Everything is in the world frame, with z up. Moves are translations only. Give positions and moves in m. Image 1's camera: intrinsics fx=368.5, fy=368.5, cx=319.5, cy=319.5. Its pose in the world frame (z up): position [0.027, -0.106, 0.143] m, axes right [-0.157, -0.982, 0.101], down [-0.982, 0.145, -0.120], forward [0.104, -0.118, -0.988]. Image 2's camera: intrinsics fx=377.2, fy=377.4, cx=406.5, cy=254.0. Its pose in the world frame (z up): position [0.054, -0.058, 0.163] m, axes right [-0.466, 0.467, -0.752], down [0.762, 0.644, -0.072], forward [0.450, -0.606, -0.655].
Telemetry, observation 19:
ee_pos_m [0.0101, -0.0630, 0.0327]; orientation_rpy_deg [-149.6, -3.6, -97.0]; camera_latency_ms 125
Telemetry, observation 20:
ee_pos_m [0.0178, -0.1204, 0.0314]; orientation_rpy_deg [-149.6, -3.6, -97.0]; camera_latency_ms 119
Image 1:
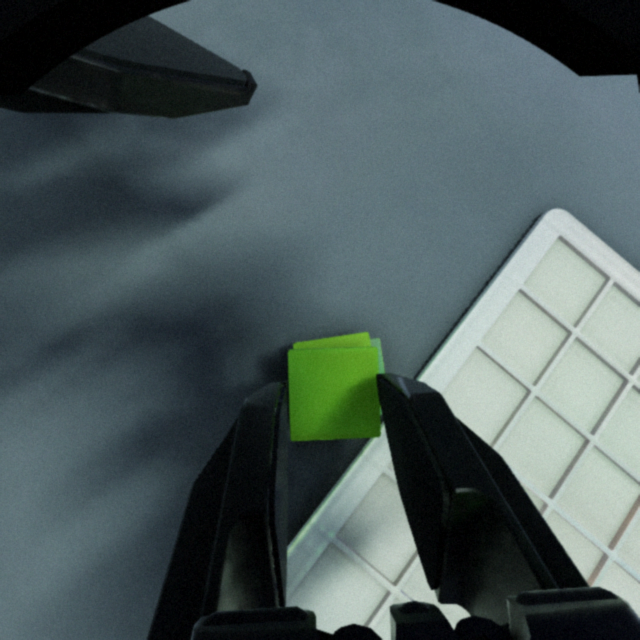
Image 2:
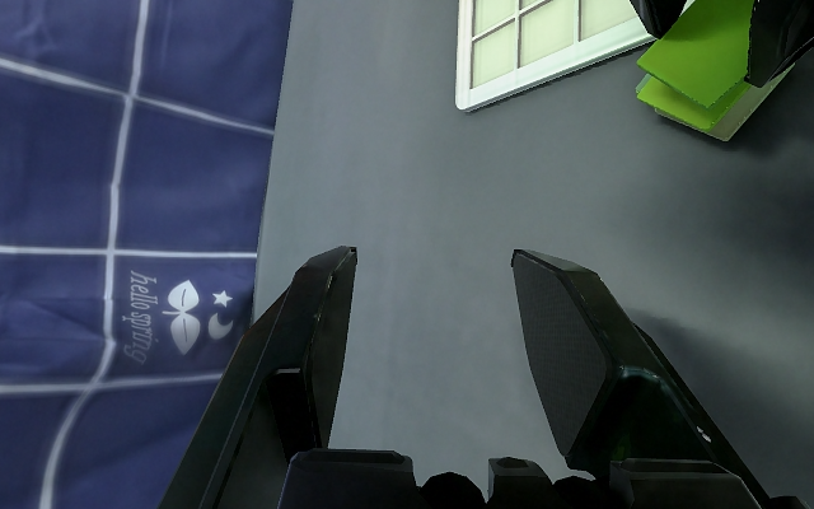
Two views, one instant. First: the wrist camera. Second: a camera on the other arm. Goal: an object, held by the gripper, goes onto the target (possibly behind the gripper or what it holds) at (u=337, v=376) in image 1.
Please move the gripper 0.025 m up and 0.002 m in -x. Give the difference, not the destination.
[-0.0020, 0.0000, 0.0250]
